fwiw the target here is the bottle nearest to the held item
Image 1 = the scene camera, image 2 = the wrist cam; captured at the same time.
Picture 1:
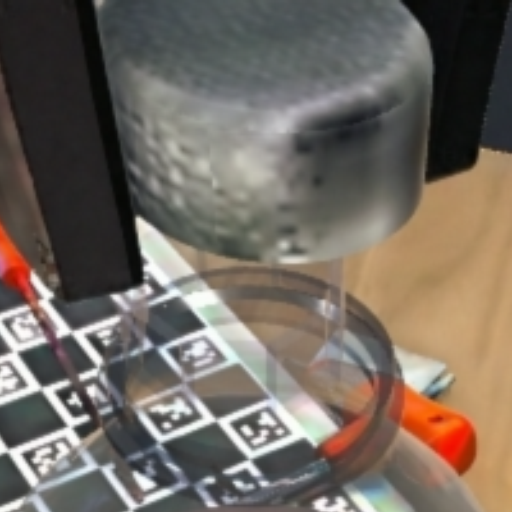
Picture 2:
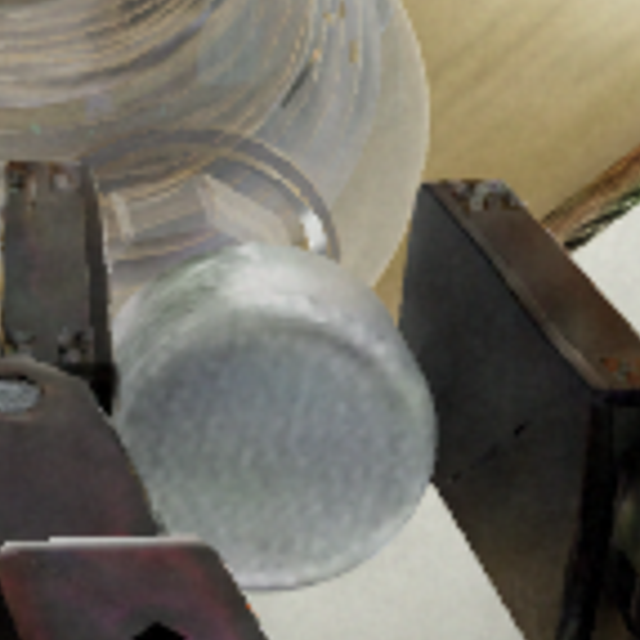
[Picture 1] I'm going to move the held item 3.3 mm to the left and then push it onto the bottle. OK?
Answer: Yes. It's already straight, so go ahead.
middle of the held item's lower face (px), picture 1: [268, 163]
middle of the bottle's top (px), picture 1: [232, 276]
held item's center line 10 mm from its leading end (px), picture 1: [269, 45]
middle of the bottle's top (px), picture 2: [187, 323]
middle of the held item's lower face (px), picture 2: [249, 388]
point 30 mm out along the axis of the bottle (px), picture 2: [246, 523]
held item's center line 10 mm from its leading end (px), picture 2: [272, 457]
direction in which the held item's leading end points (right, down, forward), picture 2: [-0.03, -0.38, 0.93]
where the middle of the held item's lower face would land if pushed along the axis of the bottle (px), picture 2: [228, 327]
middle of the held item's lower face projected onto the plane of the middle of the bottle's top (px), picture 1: [268, 266]
